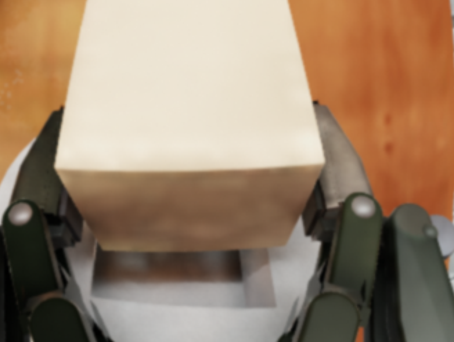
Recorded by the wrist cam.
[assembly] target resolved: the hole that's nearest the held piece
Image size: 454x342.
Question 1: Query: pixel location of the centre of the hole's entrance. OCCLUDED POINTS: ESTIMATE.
(183, 224)
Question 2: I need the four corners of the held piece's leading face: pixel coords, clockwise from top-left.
(115, 94), (264, 91), (286, 246), (102, 251)
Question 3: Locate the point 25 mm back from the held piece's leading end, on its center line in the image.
(190, 128)
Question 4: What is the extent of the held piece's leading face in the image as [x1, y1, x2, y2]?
[102, 91, 286, 251]
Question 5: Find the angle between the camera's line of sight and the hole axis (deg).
34.4
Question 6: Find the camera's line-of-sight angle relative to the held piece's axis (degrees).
27.6
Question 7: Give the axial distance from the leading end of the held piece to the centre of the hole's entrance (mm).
18
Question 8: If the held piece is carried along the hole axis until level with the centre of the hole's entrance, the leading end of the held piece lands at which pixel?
(182, 196)
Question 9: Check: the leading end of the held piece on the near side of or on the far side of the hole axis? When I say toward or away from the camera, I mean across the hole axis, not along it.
far side
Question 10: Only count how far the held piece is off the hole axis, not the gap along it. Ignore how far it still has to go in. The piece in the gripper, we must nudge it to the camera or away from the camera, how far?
To the camera, 12 mm.
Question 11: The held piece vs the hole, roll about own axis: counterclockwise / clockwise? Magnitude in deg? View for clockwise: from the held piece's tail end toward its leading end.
1.0° counterclockwise
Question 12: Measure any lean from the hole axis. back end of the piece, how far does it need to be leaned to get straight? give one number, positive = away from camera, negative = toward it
+15.5°
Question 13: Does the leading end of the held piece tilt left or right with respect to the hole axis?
right
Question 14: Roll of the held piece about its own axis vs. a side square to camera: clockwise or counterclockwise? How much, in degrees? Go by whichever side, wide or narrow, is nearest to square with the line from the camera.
0.6° clockwise
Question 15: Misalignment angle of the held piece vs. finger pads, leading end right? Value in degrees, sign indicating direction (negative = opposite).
-0.2
